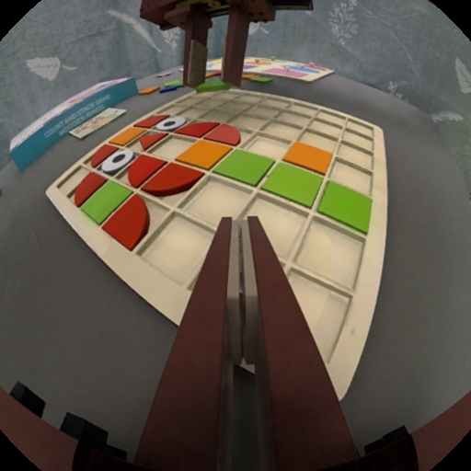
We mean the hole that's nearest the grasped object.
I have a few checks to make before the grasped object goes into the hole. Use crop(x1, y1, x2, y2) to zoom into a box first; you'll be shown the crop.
crop(190, 60, 290, 160)
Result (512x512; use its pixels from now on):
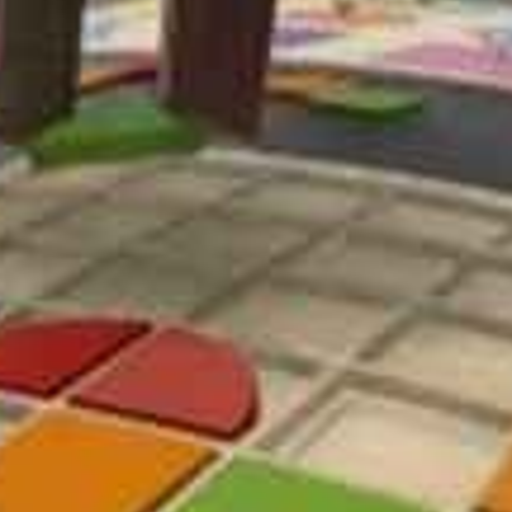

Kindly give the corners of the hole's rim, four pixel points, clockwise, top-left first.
(37, 298), (133, 246), (260, 265), (171, 320)

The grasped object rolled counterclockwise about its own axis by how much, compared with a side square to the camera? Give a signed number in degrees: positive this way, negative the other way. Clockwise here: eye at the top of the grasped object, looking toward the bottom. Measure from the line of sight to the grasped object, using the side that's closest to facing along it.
-19

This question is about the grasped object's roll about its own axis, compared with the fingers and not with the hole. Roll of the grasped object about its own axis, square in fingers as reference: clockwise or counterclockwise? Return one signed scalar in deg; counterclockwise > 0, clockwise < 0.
+9

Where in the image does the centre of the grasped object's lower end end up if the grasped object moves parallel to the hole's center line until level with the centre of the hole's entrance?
(151, 279)

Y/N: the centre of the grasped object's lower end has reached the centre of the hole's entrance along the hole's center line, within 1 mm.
no

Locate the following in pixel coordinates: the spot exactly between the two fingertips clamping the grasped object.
(110, 128)

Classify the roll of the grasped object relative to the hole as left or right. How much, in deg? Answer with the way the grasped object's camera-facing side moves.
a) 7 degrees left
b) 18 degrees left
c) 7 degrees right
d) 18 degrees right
d

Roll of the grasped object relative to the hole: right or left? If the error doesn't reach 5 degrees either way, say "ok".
right

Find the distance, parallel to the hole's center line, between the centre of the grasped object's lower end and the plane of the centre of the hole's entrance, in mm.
25.1 mm

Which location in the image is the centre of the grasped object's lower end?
(138, 141)

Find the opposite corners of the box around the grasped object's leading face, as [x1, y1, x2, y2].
[29, 118, 240, 171]

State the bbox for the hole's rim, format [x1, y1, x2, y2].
[37, 246, 260, 320]

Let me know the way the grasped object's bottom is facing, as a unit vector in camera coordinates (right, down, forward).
[0.11, 0.60, 0.79]

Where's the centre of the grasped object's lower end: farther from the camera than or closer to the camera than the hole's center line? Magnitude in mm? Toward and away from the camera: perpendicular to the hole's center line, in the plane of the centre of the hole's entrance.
Can't tell exactly from this view: probably between 2.0 mm closer and 8.0 mm farther. A closer look or another angle would help.

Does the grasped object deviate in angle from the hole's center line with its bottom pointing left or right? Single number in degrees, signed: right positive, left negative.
+4

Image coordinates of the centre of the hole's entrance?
(150, 279)

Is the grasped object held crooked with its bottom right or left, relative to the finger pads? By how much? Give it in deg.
Unclear from this view: somewhere between 24 degrees left and 18 degrees right. A closer look or another angle would help.
